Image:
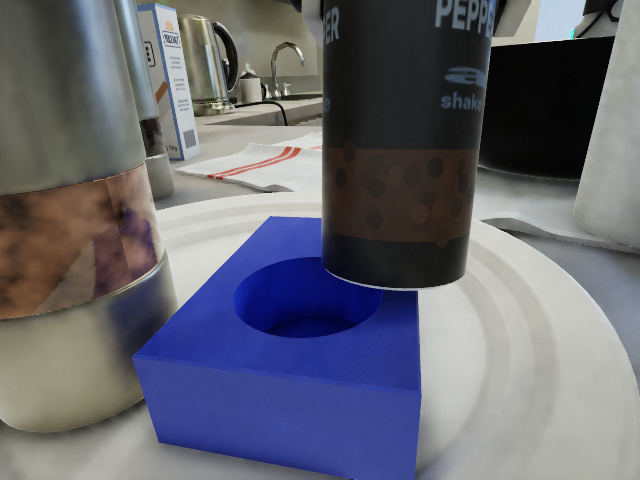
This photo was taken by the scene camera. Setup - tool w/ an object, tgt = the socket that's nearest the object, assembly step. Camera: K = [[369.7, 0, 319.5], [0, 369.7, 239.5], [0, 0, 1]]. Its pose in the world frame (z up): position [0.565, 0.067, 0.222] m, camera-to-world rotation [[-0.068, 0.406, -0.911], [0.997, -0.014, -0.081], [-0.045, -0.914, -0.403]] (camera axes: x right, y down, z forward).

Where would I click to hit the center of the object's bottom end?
[390, 265]
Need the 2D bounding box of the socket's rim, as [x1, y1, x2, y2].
[233, 256, 383, 337]
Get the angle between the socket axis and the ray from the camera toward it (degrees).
59°
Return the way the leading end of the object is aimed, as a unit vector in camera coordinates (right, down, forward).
[-0.01, 0.97, 0.26]
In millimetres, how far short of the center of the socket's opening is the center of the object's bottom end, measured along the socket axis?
5.4 mm
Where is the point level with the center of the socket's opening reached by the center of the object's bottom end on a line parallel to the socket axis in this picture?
[390, 281]
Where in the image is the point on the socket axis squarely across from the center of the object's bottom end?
[307, 273]
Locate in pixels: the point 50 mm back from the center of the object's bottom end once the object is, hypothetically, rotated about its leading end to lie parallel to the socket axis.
[397, 73]
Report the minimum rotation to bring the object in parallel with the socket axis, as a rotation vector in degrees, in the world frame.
[2, 9, 0]
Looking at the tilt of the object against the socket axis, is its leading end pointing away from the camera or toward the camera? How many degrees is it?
Toward, 9°
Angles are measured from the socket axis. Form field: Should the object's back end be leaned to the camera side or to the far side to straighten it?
The back end should be leaned 9° to the camera side.
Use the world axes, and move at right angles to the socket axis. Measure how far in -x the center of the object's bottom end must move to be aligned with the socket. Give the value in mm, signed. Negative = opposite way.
-4.6
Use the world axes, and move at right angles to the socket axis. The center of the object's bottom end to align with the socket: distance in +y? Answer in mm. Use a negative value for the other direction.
-23.6
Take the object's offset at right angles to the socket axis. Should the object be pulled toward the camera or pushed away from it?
pulled
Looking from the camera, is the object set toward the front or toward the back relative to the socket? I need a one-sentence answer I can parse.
It is set toward the back.
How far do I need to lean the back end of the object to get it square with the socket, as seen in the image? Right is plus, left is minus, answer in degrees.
-2°
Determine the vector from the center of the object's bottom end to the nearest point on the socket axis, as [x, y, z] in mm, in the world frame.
[4.6, -23.6, 0.0]
